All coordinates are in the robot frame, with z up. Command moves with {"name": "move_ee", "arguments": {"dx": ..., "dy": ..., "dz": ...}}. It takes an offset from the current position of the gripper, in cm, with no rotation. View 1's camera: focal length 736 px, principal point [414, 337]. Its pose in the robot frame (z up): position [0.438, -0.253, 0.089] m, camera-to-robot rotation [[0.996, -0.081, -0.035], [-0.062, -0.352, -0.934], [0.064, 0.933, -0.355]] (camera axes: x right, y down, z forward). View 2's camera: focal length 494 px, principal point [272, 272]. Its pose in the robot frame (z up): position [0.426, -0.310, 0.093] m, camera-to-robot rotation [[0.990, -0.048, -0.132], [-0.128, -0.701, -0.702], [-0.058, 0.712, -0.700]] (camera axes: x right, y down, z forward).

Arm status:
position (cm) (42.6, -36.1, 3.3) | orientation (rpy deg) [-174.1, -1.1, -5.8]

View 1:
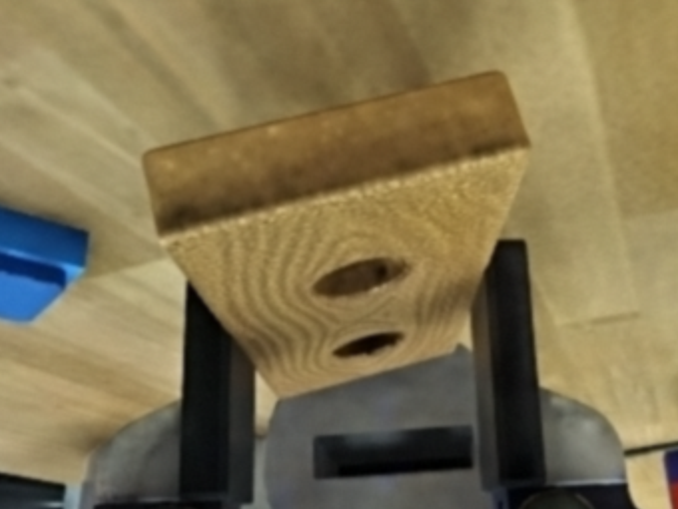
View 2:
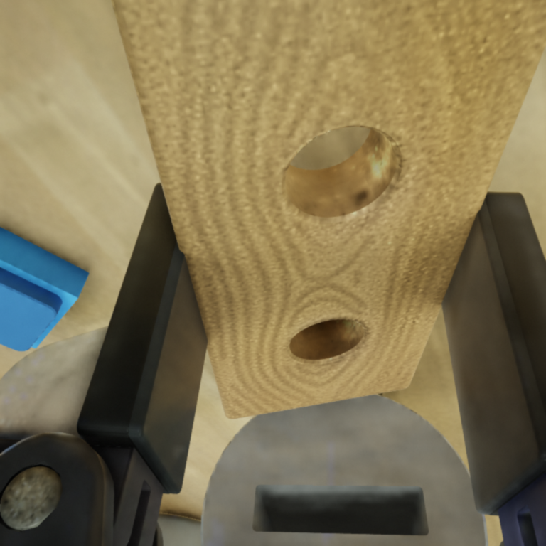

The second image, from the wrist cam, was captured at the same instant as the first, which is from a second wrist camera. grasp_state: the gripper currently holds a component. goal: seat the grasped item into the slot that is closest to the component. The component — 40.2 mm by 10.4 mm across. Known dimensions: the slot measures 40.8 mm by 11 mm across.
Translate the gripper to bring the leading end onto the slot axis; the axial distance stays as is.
{"name": "move_ee", "arguments": {"dx": 0.4, "dy": 0.0, "dz": 1.6}}
